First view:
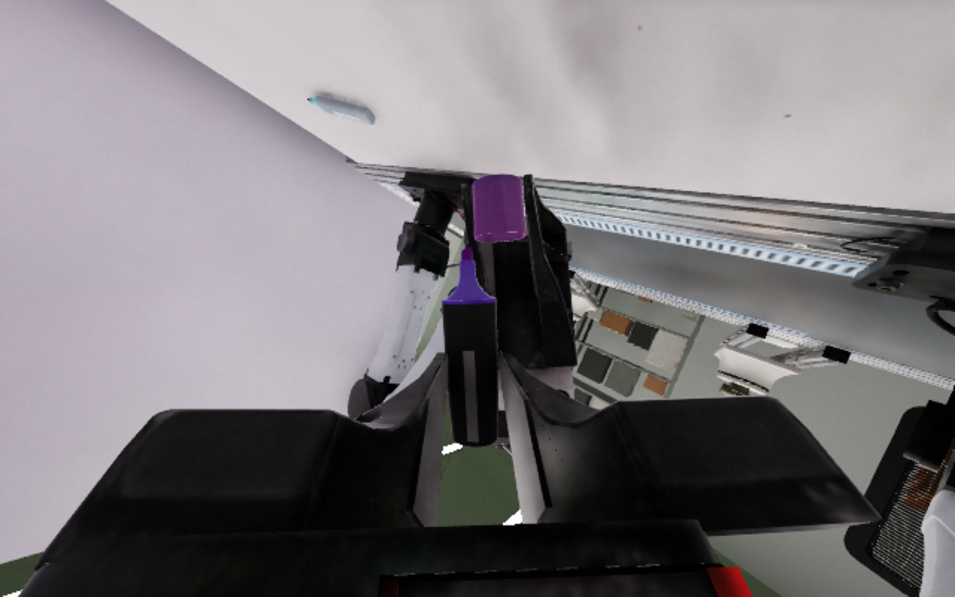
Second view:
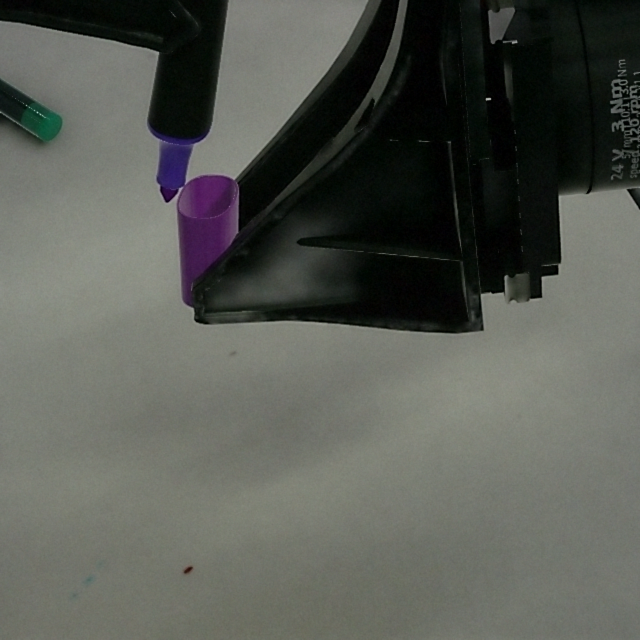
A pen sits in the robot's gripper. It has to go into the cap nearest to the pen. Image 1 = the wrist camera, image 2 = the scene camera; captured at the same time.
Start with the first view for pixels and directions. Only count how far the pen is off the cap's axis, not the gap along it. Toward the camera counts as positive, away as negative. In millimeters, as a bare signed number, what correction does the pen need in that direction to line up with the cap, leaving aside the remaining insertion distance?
-7
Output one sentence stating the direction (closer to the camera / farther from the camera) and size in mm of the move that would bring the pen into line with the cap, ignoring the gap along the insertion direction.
Move it 7 mm farther from the camera.
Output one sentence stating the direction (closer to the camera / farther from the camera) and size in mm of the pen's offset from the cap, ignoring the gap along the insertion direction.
The pen is 7 mm closer to the camera.
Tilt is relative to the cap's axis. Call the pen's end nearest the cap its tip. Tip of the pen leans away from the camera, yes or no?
No
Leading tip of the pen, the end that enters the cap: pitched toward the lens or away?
Toward the lens
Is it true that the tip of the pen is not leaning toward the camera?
No
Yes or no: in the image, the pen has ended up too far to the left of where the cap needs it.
Yes
